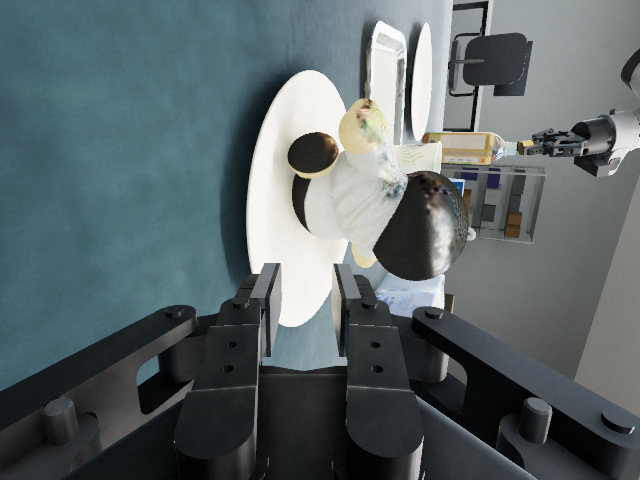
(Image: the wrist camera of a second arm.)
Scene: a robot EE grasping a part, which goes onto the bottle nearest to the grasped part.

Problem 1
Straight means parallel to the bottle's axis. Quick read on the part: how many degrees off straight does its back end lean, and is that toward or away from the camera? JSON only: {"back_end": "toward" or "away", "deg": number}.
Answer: {"back_end": "away", "deg": 19}

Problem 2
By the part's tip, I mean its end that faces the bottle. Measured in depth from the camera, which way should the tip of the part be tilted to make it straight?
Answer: Away from the camera

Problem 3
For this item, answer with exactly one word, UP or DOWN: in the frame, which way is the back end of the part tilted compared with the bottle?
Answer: UP
